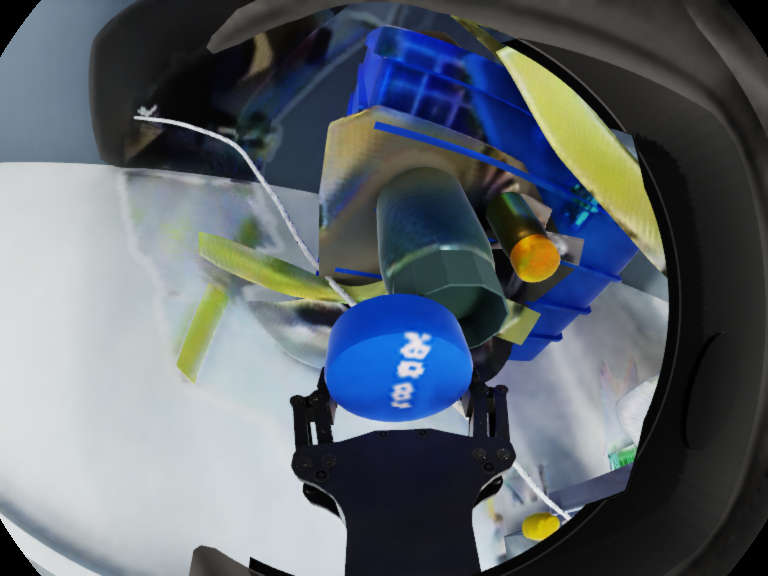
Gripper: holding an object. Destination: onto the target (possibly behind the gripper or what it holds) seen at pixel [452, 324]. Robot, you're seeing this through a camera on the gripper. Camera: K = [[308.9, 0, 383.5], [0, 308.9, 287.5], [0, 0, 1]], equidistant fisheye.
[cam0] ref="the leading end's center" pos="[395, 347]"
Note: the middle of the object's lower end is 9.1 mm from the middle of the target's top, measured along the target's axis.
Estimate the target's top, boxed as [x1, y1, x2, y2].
[394, 284, 508, 355]
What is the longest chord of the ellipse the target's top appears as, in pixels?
116
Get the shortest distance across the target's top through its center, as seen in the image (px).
67
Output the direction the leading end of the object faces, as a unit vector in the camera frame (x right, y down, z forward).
[-0.03, -0.56, 0.83]
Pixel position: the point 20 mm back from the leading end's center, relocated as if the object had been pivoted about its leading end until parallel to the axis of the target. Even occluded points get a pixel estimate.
[398, 380]
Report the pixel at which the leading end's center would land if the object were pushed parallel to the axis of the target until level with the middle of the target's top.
[394, 334]
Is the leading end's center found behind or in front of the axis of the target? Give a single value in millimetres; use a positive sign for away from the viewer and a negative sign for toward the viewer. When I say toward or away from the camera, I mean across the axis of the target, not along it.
0.2
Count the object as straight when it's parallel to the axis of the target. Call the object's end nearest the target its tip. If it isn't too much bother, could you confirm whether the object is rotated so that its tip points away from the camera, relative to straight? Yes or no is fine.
Yes
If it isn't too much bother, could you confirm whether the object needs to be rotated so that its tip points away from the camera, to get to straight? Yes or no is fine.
No
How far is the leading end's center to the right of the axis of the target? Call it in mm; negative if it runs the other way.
-33.1
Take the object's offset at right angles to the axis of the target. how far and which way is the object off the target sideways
33.1 mm left
